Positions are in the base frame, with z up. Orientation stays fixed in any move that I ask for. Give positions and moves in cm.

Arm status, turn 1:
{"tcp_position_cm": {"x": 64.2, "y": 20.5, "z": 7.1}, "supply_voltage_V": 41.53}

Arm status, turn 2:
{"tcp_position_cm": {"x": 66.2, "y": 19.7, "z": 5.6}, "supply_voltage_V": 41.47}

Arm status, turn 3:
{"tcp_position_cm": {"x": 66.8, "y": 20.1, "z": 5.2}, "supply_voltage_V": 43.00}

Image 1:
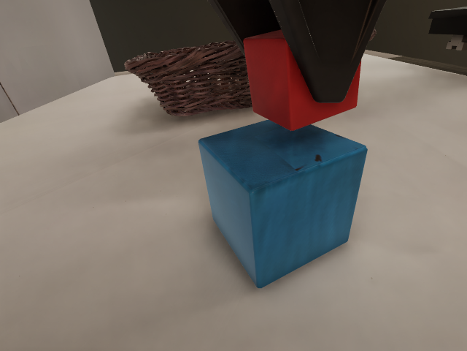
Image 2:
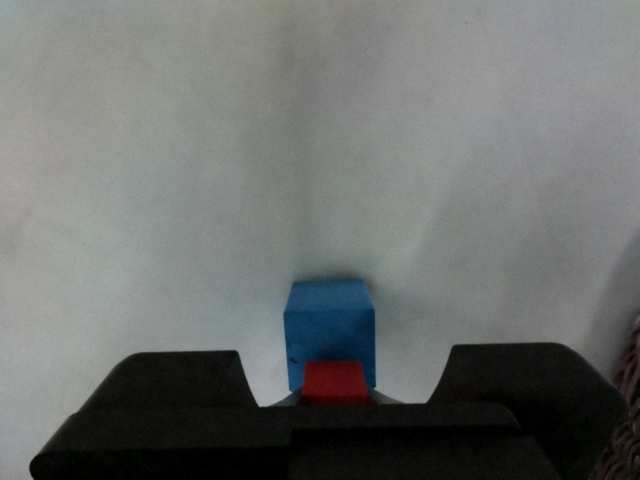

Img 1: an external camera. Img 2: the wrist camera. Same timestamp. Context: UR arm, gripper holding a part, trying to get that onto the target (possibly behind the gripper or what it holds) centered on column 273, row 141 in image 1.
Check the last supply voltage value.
43.00 V
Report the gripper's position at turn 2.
{"x": 66.2, "y": 19.7, "z": 5.6}
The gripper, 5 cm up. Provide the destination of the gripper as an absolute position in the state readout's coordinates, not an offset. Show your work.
Now at {"x": 66.8, "y": 20.1, "z": 5.2}
Move by {"x": 0.0, "y": 0.0, "z": 5.0}
x: 66.8 + 0.0 = 66.8
y: 20.1 + 0.0 = 20.1
z: 5.2 + 5.0 = 10.2
So: {"x": 66.8, "y": 20.1, "z": 10.2}
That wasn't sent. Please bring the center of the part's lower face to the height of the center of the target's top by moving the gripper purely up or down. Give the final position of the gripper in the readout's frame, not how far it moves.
{"x": 66.8, "y": 20.1, "z": 4.2}
